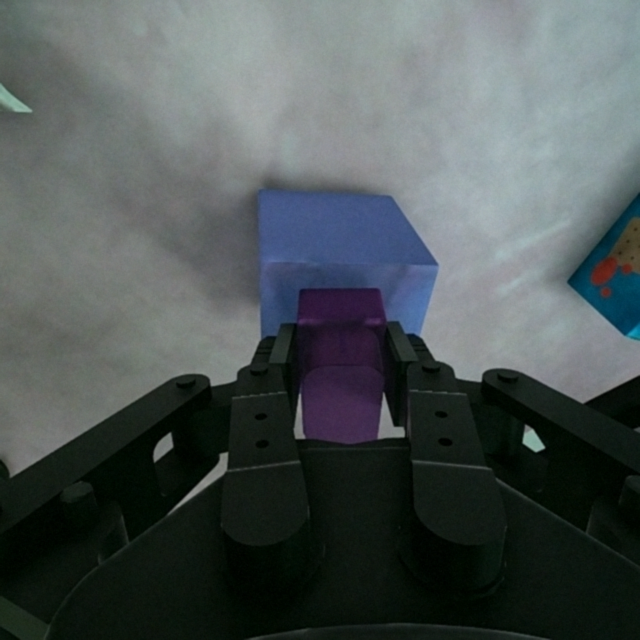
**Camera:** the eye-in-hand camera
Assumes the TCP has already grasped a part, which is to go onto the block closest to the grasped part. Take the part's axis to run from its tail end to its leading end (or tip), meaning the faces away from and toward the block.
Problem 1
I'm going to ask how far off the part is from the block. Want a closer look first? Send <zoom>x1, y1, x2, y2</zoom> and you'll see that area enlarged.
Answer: <zoom>200, 180, 530, 510</zoom>
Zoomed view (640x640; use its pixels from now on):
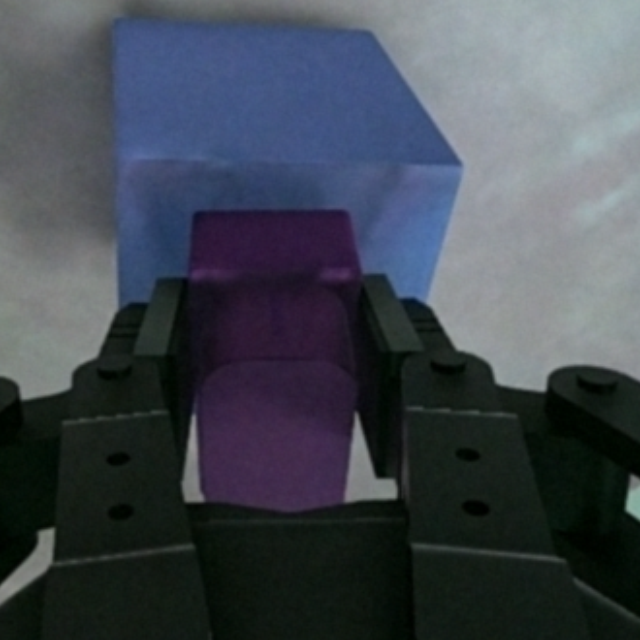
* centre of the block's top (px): x=278, y=302
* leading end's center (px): x=268, y=334
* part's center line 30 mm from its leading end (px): x=274, y=446
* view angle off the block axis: 41°
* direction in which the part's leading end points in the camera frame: [0.00, -0.61, 0.79]

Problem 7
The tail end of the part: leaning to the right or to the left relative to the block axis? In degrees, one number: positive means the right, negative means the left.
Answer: -7

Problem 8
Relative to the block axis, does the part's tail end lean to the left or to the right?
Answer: left

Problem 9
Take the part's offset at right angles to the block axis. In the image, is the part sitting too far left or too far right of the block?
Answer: Left

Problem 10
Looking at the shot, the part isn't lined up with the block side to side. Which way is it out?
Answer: Left

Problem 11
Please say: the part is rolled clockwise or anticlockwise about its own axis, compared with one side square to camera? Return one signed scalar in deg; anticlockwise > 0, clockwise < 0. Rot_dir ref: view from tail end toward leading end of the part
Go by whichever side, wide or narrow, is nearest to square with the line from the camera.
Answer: -3

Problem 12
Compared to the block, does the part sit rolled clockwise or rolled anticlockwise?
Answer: anticlockwise

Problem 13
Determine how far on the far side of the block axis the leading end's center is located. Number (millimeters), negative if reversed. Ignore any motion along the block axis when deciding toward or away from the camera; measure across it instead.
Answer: 3.2

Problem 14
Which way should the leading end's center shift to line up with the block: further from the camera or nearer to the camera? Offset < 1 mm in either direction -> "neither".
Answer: nearer
